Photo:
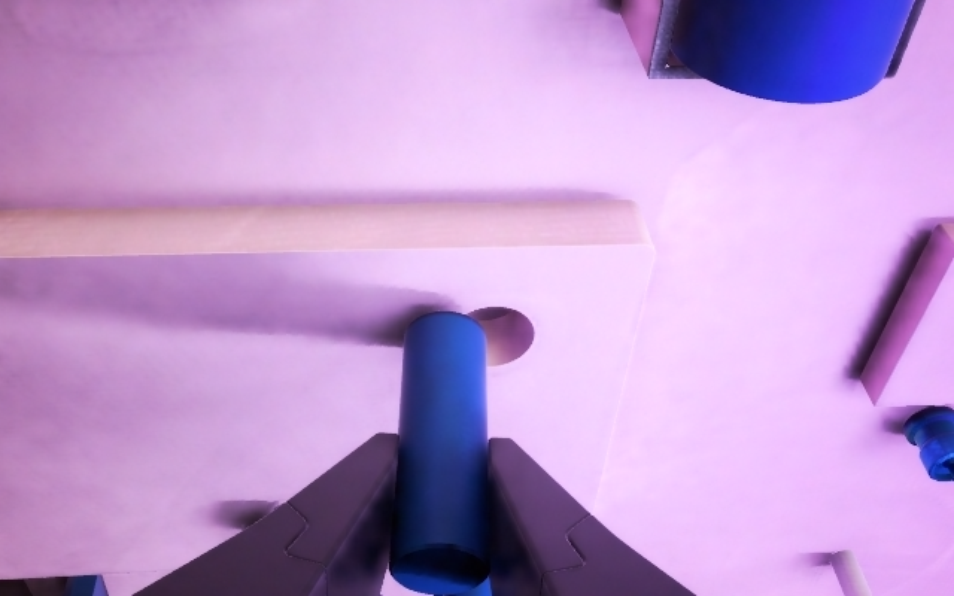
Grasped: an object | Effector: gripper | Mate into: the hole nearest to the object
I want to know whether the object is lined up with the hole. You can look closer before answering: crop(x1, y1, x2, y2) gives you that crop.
crop(180, 106, 670, 596)
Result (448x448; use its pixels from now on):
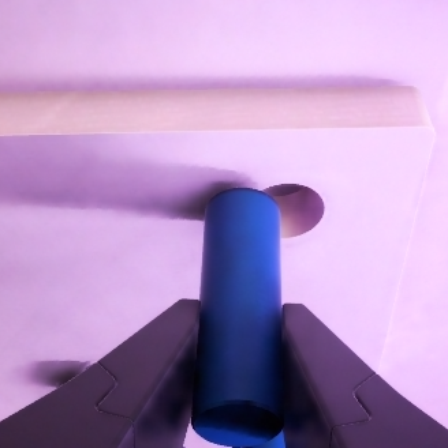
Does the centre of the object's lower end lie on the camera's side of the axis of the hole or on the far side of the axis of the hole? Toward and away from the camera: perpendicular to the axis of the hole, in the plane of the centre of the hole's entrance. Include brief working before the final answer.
Leading end at (242, 211), hole at (285, 212)
Gap along the axis ≈ 3.6 mm
Pushed straight in, it lands at (241, 199)
Its miss has a component of 17.2 px towards the camera
Scale that way ≈ 3.2 px/mm
Offset = 17.2 / 3.2 = 5.4 mm
So: Camera's side
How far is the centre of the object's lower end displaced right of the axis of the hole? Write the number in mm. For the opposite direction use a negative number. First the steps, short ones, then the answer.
Leading end at (242, 211), hole at (285, 212)
Gap along the axis ≈ 3.6 mm
Pushed straight in, it lands at (241, 199)
Its miss has a component of 41.7 px left
Scale that way ≈ 4.61 px/mm
Offset = 41.7 / 4.61 = 9.0 mm
So: -9.0
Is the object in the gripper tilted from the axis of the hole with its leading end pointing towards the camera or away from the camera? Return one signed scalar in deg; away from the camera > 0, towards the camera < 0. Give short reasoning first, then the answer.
If it were straight, the object would be seen about 46° from end-on
It's seen about 47° from end-on
Its tail end leans 47 - 46 = 1° away from the camera, so its leading end points towards the camera
So: -1
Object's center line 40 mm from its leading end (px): (238, 377)
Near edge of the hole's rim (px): (282, 184)
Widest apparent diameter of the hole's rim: 78 px
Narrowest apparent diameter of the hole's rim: 54 px
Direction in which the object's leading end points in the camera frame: [-0.01, -0.71, 0.71]
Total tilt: 5°
